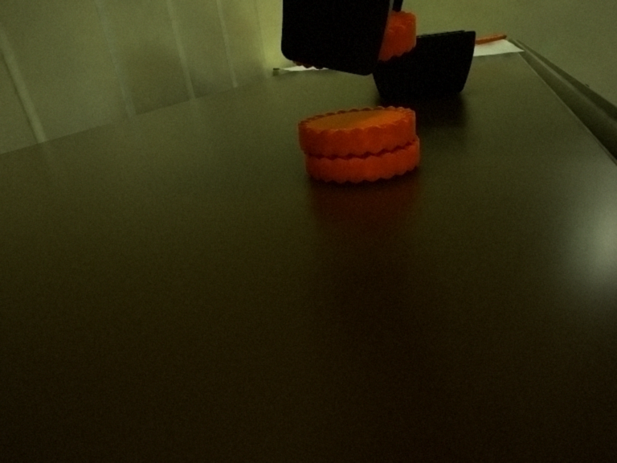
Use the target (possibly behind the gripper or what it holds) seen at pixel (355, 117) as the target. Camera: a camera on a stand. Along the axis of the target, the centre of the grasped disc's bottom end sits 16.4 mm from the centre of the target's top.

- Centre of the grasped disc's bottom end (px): (352, 51)
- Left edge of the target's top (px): (296, 123)
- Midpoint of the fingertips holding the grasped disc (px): (345, 47)
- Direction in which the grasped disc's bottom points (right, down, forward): [0.14, 0.81, 0.56]
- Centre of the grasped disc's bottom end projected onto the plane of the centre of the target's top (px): (357, 115)
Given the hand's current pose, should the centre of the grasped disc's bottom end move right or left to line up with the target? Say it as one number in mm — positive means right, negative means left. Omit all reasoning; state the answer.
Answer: -0.6
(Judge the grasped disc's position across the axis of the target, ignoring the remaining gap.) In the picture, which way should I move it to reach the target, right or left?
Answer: left
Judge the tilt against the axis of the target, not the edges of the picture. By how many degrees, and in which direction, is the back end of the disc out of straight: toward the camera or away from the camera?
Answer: 10.2°, toward the camera
